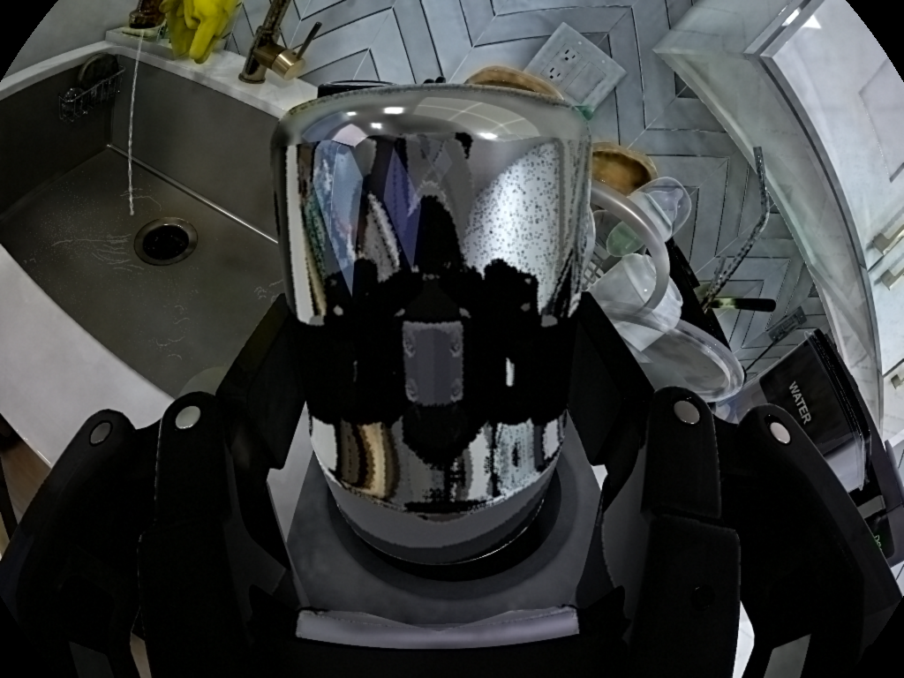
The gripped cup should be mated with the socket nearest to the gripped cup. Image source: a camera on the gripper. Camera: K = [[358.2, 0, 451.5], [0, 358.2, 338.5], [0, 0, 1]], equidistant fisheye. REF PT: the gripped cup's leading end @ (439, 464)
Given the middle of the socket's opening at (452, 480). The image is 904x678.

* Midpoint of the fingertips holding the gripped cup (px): (435, 310)
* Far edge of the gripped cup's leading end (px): (442, 393)
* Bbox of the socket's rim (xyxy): [343, 408, 561, 581]
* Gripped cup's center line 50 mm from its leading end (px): (435, 327)
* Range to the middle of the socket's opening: 11.9 cm
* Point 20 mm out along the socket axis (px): (454, 438)
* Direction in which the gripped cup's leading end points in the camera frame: [0.00, 0.84, 0.54]
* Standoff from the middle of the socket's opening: 0.0069 m
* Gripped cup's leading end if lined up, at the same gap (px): (453, 466)
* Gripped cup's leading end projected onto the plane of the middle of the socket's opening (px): (439, 477)
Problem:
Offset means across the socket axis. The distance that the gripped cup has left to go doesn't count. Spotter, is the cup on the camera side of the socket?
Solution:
No
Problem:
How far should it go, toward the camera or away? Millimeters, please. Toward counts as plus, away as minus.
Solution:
+0.8 mm
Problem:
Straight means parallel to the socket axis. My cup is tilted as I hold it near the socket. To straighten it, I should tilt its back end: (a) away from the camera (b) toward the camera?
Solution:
a
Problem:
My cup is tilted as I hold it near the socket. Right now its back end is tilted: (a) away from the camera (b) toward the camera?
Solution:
b
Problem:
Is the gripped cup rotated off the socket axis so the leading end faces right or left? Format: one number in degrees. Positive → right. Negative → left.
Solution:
1
